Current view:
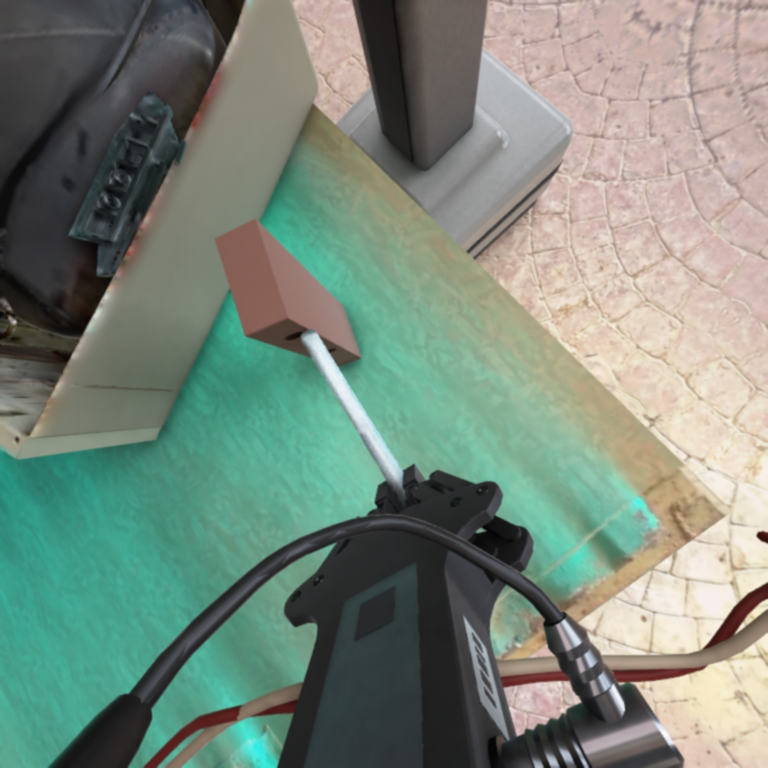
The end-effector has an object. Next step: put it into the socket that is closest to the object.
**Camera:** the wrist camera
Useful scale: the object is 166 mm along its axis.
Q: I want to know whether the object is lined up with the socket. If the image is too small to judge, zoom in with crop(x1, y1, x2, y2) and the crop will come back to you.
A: crop(240, 310, 340, 410)
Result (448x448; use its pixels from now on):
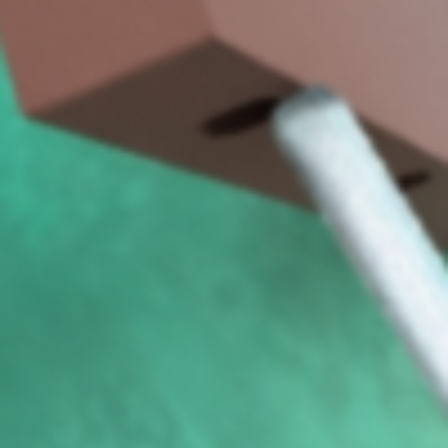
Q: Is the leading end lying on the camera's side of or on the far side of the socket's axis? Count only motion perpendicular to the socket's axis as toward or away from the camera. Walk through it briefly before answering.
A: Leading end at (300, 103), socket at (244, 117)
Gap along the axis ≈ 1.5 mm
Pushed straight in, it lands at (297, 93)
Its miss has a component of 9.1 px towards the camera
Scale that way ≈ 2.61 px/mm
Offset = 9.1 / 2.61 = 3.5 mm
=> camera's side
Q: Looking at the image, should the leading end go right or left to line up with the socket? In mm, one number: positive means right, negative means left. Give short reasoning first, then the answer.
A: Leading end at (300, 103), socket at (244, 117)
Gap along the axis ≈ 1.5 mm
Pushed straight in, it lands at (297, 93)
Its miss has a component of 58.1 px right
Scale that way ≈ 7.76 px/mm
Offset = 58.1 / 7.76 = 7.5 mm
=> -7.5
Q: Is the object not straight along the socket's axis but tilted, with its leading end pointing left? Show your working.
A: Leading end at (300, 103)
30 mm back along its center line: (418, 296)
If it were straight, that would be at (372, 318)
The difference has a component of 50.3 px right
At about 7.87 px/mm, that's 50.3 / 7.87 = 6.4 mm
Its tail end leans asin(6.4 / 30) = 12° that way, so its leading end points left
=> yes
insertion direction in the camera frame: [-0.33, -0.94, 0.10]
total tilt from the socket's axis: 13°
